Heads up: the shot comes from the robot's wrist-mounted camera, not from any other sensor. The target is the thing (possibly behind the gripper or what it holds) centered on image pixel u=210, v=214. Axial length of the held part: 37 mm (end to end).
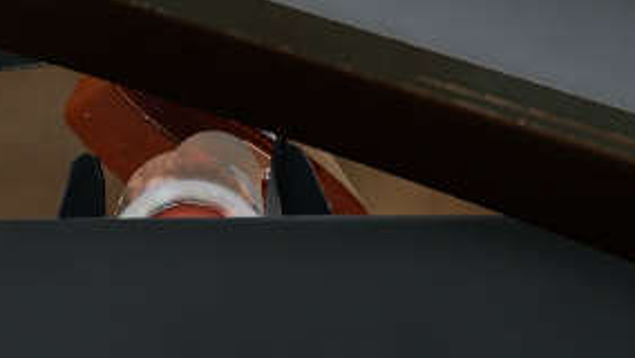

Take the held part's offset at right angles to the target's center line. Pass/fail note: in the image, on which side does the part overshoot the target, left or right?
Left

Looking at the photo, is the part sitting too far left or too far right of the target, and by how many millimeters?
Too far left, 4 mm

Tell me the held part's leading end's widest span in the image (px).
139 px

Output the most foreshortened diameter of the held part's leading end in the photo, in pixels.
135 px

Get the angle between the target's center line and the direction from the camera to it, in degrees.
13°

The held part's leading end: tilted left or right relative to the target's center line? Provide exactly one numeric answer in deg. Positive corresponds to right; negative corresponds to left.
-3

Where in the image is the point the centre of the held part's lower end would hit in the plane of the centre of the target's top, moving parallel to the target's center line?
[186, 215]

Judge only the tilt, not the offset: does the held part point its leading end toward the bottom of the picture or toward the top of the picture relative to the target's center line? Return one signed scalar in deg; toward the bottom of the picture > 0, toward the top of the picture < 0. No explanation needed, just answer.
4

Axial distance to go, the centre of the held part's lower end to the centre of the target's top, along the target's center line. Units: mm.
Hard to tell when looking along the axis: probably 0 to 16 mm. A side view would settle it.

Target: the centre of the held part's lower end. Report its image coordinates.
[185, 218]
